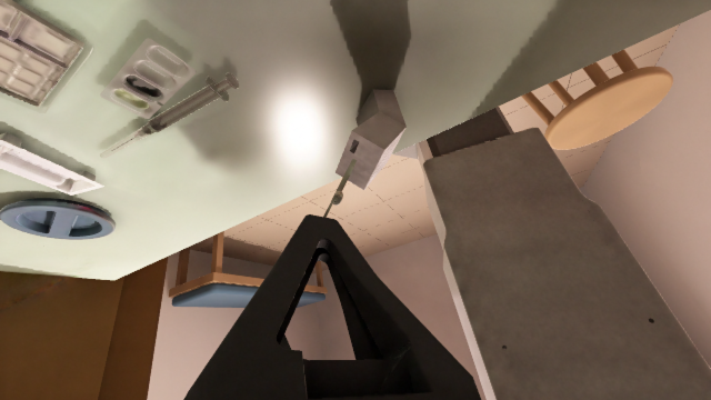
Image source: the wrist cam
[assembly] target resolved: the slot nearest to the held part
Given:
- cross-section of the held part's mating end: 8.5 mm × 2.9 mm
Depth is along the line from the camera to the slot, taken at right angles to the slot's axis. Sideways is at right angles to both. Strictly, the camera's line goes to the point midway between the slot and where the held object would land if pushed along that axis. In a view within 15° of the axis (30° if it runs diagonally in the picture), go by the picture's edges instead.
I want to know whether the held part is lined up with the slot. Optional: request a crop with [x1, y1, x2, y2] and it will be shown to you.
[300, 100, 420, 220]
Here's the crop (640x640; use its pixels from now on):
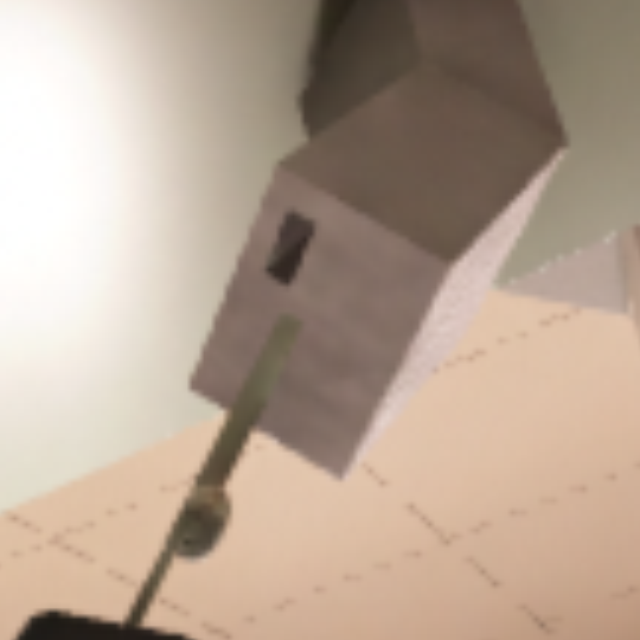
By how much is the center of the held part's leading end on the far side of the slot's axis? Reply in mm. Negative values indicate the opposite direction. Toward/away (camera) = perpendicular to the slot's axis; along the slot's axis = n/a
-2.5
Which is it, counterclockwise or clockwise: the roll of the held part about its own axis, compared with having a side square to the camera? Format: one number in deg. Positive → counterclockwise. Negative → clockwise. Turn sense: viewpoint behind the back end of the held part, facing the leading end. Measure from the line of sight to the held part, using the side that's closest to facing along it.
1
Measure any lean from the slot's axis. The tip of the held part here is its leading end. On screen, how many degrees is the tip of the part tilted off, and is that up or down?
10°, up
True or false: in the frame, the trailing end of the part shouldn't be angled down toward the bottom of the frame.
True
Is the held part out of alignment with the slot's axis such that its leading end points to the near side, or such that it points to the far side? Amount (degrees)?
5° to the far side
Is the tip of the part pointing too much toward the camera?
No
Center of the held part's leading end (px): (288, 328)
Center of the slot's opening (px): (289, 248)
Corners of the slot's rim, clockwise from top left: (289, 208), (316, 224), (289, 287), (263, 271)
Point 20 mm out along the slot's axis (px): (220, 304)
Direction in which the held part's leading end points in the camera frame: [0.22, -0.57, 0.79]
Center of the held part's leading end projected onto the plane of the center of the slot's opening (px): (339, 281)
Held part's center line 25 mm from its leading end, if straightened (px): (192, 416)
